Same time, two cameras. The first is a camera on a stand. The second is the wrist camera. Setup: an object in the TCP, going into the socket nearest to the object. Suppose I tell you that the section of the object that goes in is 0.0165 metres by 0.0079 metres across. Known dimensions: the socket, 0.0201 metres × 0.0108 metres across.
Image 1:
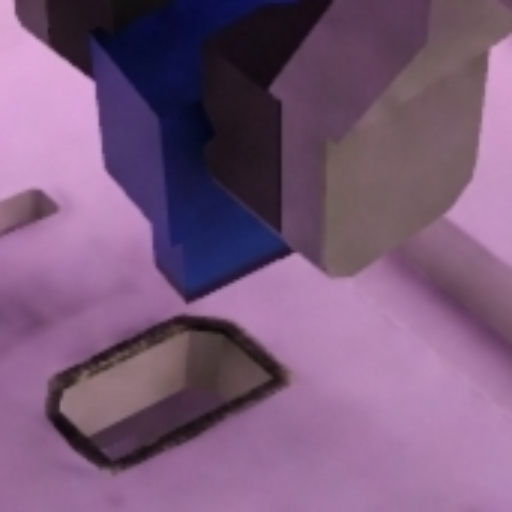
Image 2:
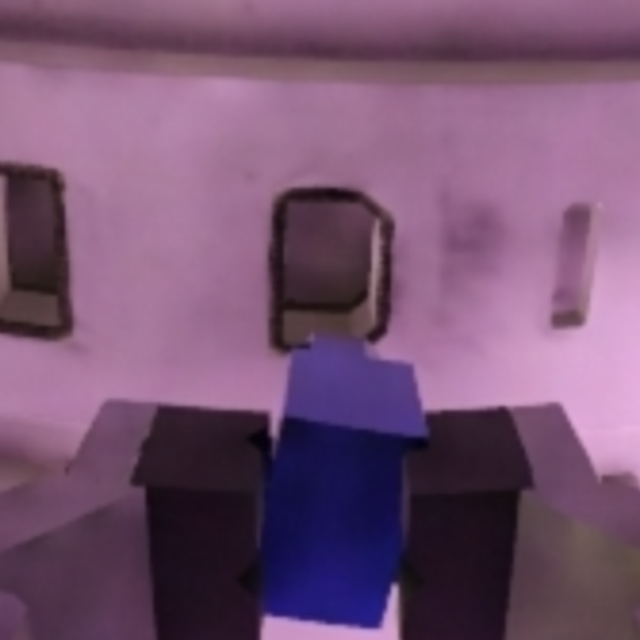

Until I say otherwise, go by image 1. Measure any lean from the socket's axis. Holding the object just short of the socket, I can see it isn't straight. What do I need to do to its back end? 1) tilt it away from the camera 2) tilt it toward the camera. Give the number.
1
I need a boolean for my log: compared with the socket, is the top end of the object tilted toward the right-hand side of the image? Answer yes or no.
no
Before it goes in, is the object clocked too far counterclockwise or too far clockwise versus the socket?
clockwise
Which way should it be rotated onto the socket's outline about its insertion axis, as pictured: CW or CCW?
CCW
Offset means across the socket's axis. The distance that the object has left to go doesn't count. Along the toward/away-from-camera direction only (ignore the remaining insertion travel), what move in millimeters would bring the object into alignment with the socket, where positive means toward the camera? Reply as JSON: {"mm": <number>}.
{"mm": 6.2}
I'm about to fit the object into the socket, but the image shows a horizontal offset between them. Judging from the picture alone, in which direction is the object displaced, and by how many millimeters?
Right, 6.1 mm.
